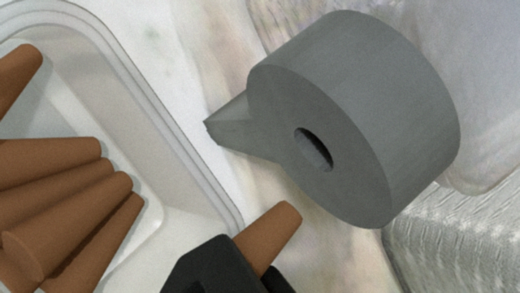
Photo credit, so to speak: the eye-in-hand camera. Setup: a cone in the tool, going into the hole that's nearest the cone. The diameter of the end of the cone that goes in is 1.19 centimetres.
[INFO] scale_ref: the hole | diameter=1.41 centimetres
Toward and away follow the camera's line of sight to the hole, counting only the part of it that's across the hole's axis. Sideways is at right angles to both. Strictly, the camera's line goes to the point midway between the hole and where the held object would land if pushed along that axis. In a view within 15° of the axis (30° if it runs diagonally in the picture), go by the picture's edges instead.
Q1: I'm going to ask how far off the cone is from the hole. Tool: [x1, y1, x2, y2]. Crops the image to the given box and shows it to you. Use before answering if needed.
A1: [220, 83, 430, 293]
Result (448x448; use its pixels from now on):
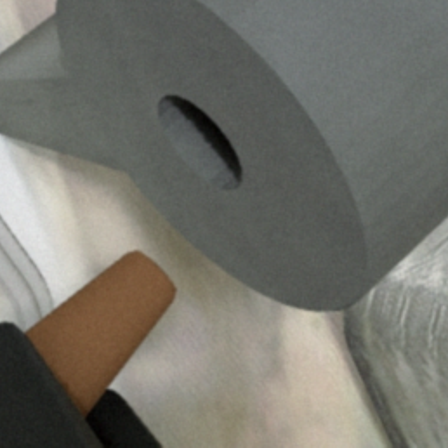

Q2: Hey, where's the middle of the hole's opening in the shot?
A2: (199, 143)

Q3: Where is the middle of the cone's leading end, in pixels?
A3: (158, 268)

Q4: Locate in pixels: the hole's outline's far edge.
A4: (182, 159)

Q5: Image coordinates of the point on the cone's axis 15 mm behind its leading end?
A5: (67, 360)

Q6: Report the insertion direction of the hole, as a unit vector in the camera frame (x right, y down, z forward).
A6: [0.73, -0.58, 0.35]

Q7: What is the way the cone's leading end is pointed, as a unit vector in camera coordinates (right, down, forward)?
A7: [0.71, -0.69, 0.16]

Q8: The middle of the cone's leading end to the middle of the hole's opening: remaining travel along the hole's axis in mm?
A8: 14 mm

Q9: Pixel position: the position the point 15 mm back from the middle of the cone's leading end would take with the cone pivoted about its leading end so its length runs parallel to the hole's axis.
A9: (63, 350)

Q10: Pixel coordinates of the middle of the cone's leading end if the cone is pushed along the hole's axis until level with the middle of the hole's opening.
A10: (240, 197)

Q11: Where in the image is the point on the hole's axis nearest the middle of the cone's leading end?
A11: (115, 212)

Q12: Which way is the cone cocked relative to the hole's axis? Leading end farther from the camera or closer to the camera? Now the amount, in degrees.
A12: Closer, 12°

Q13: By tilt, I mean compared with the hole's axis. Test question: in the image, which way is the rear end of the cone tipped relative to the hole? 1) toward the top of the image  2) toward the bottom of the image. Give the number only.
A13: 2

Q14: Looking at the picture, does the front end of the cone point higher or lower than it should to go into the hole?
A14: higher
